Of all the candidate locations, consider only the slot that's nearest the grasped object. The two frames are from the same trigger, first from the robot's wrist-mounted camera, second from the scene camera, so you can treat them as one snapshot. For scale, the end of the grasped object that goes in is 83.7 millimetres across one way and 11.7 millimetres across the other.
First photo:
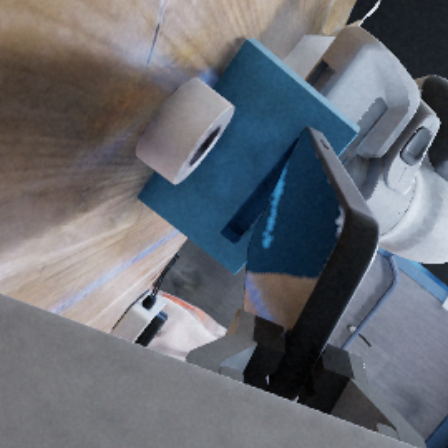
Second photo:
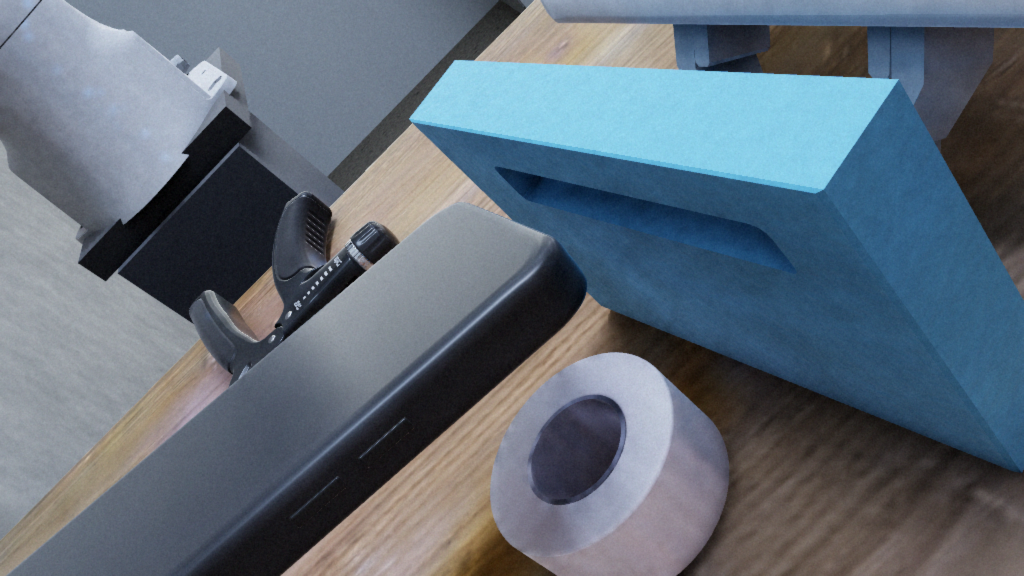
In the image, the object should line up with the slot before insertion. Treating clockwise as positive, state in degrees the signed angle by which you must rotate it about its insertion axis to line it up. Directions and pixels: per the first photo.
+13°

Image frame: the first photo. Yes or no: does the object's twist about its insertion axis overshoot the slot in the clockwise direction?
No

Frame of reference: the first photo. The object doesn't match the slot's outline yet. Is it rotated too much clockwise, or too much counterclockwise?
It's rotated too much counterclockwise.

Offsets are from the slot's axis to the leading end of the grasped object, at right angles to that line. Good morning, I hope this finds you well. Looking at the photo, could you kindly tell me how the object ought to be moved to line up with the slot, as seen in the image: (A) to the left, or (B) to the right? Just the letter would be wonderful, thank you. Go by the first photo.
A

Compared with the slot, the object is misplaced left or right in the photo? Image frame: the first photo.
Right

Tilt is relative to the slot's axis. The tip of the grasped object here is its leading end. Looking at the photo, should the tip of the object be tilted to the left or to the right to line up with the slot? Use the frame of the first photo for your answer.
To the right.

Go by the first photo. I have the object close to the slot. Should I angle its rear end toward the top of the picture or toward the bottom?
Bottom

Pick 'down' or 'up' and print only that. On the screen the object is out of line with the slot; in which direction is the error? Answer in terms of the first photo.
up

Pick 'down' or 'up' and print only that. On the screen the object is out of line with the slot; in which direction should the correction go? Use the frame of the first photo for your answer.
down
